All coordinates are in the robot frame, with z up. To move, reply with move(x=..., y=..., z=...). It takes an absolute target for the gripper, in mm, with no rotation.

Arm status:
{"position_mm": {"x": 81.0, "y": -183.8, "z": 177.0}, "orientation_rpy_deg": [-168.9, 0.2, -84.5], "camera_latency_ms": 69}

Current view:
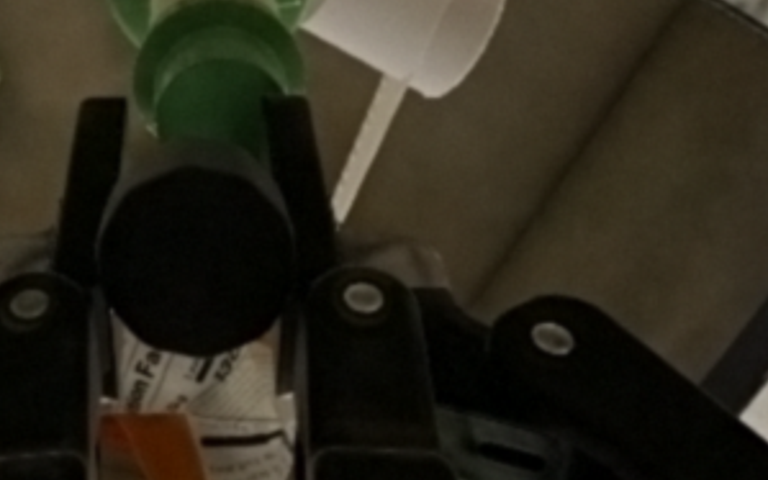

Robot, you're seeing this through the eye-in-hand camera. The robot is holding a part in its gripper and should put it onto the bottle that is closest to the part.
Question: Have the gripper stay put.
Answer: move(x=81.0, y=-183.8, z=177.0)
